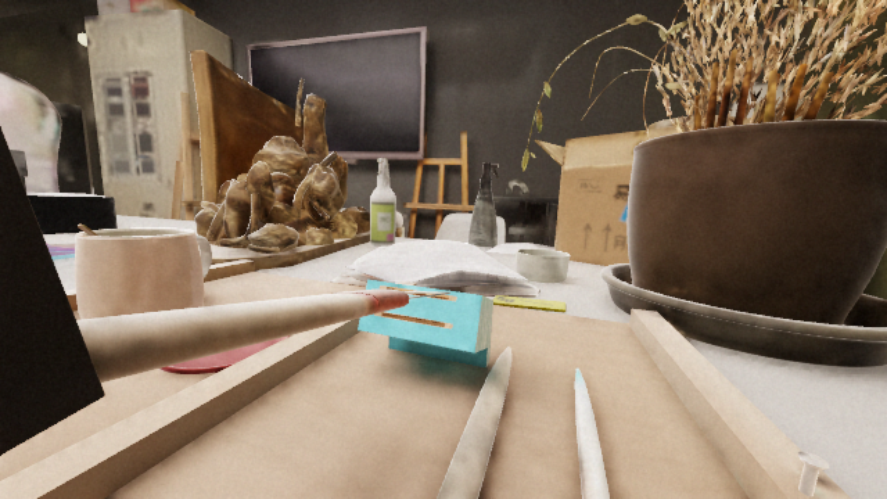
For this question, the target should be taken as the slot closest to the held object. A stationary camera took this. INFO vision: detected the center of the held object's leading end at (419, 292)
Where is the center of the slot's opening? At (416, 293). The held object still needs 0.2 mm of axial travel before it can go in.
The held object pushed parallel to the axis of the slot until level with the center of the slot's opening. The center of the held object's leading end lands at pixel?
(420, 292)
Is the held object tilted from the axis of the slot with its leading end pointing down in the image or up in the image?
up
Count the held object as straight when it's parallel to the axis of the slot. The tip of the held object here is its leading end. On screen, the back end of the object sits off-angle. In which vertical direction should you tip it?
Up
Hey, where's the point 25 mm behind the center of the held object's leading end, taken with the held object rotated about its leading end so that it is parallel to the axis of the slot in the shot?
(404, 288)
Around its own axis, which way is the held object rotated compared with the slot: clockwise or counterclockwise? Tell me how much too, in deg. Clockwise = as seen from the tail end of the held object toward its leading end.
7° counterclockwise
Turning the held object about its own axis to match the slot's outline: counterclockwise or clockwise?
clockwise
